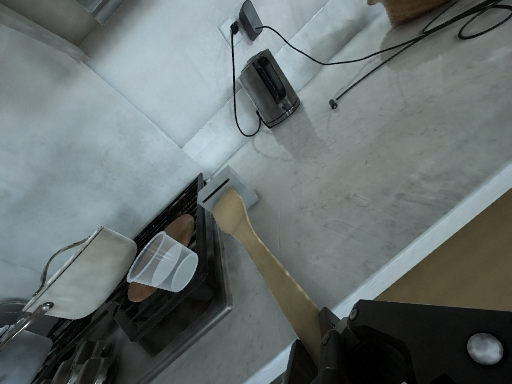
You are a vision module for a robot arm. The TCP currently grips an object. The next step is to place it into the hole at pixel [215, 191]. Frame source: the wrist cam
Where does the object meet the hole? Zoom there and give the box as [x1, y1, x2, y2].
[110, 130, 320, 340]
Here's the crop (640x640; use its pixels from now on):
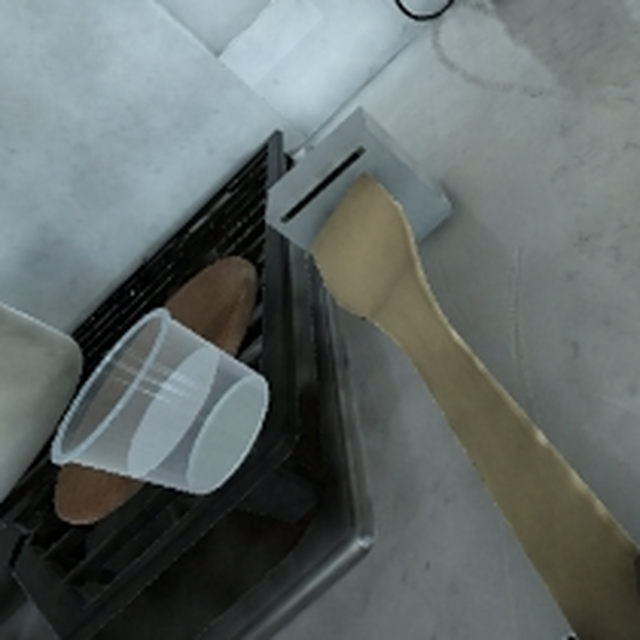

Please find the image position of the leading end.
(337, 209)

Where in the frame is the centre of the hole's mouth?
(322, 185)

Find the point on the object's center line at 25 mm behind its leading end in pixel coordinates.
(348, 225)

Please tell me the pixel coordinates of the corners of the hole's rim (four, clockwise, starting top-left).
(284, 215), (355, 151), (360, 155), (290, 219)

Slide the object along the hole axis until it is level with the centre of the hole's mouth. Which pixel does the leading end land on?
(336, 203)

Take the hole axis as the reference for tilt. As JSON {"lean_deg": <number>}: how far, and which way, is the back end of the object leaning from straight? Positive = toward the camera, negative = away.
{"lean_deg": 4.5}

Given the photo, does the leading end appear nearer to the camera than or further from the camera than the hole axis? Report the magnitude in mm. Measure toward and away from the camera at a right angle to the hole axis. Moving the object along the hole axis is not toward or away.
13.6 mm further

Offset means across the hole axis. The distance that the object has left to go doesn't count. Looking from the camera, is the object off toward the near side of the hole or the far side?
Far side

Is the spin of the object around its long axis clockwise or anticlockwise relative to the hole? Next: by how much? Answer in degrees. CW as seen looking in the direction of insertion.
8.6 deg anticlockwise
